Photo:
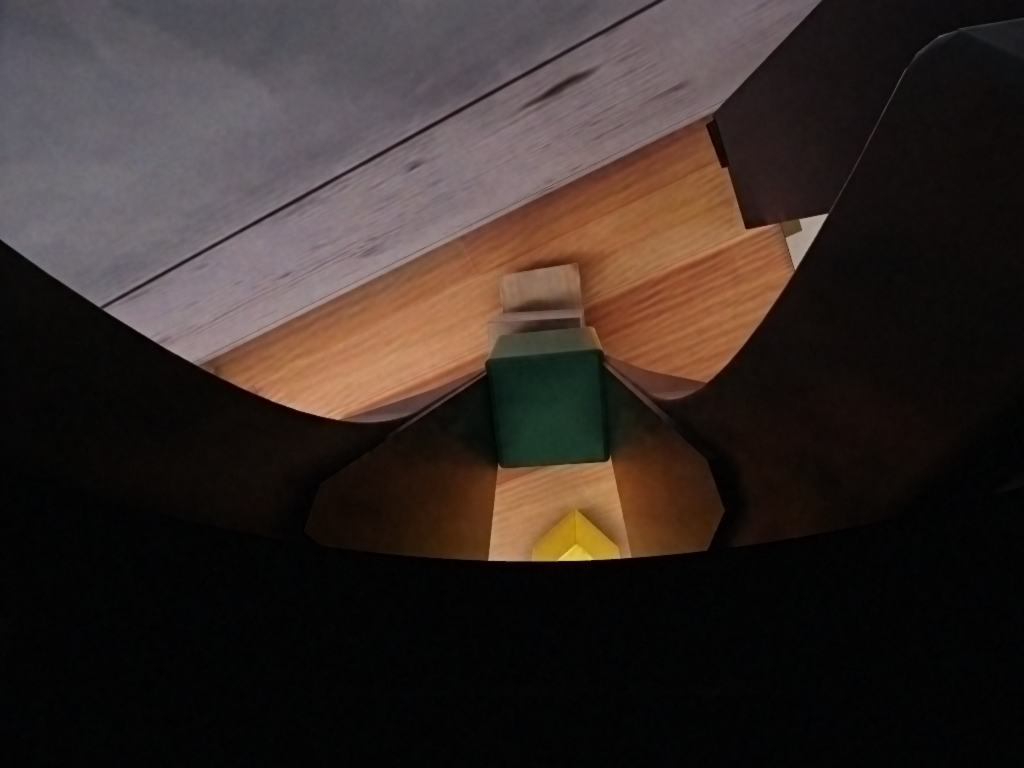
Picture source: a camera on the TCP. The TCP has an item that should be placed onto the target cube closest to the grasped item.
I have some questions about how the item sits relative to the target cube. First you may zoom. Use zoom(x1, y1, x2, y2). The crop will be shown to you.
zoom(410, 260, 630, 480)
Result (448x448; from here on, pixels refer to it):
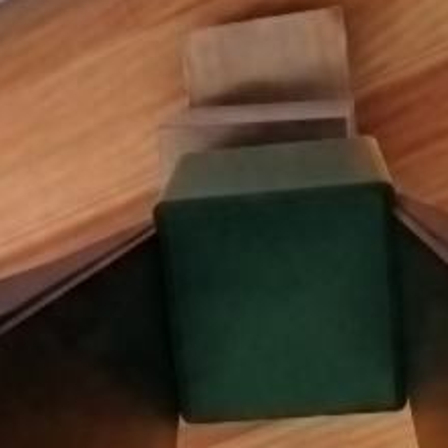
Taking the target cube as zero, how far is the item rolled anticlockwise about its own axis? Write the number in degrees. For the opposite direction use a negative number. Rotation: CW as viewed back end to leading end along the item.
2.4
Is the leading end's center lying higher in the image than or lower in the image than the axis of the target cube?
Lower
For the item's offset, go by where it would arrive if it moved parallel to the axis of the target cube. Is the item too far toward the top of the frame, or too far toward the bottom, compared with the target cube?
Too far toward the bottom
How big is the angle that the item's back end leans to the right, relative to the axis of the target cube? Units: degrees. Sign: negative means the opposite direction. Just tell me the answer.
1.6
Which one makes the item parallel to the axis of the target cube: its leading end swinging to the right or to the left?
Right
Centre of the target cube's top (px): (255, 220)
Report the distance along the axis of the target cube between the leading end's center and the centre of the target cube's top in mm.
Hard to tell from nearly end-on: about 0 to 8 mm. A look from the side would help.
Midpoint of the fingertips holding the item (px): (273, 232)
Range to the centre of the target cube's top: 14.8 cm
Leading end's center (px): (284, 240)
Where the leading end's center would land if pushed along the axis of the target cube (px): (285, 234)
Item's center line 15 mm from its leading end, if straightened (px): (280, 265)
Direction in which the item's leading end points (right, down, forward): [0.08, -0.32, 0.94]
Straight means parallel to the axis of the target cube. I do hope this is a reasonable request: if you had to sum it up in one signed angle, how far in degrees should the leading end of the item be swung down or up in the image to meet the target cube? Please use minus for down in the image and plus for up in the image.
-4.9°
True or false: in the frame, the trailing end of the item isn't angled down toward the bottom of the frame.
False
